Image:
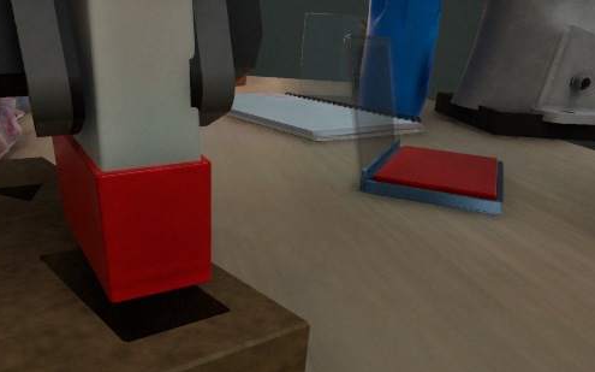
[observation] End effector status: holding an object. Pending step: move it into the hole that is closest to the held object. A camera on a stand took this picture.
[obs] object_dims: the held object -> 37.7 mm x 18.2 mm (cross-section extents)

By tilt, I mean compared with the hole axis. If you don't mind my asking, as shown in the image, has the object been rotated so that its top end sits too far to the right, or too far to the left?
Its top end sits 2° too far to the left.

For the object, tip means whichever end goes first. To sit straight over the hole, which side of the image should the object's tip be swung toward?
Left

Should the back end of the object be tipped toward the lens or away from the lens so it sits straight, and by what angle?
Away from the lens, 5°

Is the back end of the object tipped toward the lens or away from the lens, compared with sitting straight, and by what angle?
Toward the lens, 5°

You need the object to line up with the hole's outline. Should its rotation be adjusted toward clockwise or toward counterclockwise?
It should be adjusted toward counterclockwise.

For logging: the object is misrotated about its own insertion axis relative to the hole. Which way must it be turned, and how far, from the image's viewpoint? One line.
counterclockwise 10 degrees

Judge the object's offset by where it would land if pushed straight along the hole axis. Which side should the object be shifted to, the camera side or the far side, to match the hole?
The camera side, 6.4 mm.

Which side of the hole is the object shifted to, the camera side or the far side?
The far side, 6.4 mm.

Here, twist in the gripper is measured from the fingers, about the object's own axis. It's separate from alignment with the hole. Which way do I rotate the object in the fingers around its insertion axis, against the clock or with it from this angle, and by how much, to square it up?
With the clock, 6°

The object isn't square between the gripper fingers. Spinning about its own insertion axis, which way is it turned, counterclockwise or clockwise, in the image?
counterclockwise

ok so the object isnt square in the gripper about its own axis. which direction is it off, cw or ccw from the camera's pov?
ccw

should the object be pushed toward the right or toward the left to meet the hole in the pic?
toward the left

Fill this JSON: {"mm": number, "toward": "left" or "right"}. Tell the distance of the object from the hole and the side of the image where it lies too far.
{"mm": 1.0, "toward": "right"}
